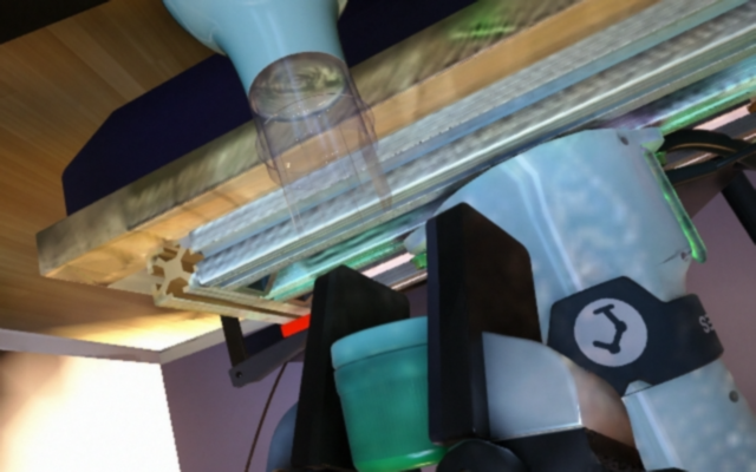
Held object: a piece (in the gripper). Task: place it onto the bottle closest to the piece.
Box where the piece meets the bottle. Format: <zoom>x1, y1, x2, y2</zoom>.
<zoom>200, 52, 620, 472</zoom>
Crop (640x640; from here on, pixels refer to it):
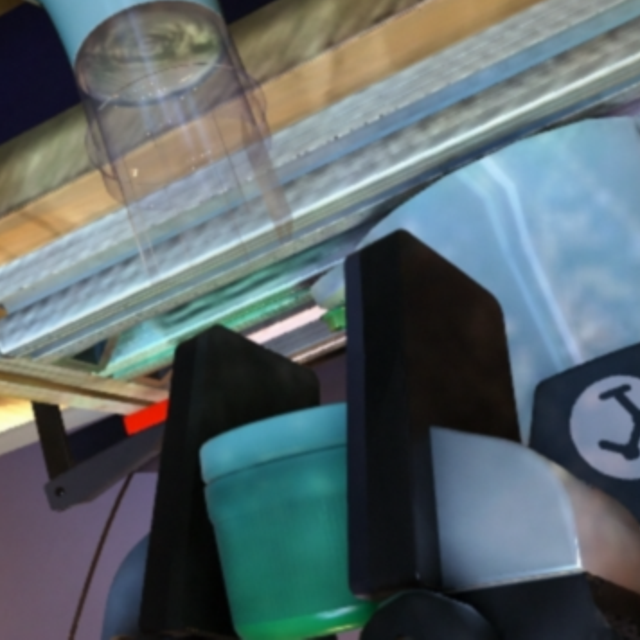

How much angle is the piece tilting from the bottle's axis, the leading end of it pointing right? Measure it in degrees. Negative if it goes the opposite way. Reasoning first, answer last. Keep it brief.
Leading end at [309, 427]
20 mm back along its center line: [349, 613]
If it were straight, that would be at [373, 606]
The difference has a component of 25.2 px left
At about 9.44 px/mm, that's 25.2 / 9.44 = 2.7 mm
Its rear end leans asin(2.7 / 20) = 8° that way, so its leading end points right
=> 8

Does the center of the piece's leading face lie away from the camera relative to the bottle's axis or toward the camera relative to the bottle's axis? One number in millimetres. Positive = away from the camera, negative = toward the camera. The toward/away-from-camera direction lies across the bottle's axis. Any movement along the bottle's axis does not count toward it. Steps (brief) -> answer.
Leading end at [309, 427], bottle at [220, 252]
Gap along the axis ≈ 25.0 mm
Pushed straight on, it lands at [241, 238]
Its miss has a component of 6.0 px toward the camera
Scale that way ≈ 3.06 px/mm
Offset = 6.0 / 3.06 = 2.0 mm
=> -2.0

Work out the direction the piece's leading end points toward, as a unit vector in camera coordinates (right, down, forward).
[-0.20, -0.92, 0.34]

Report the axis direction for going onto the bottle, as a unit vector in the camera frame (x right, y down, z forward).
[-0.33, -0.89, 0.33]
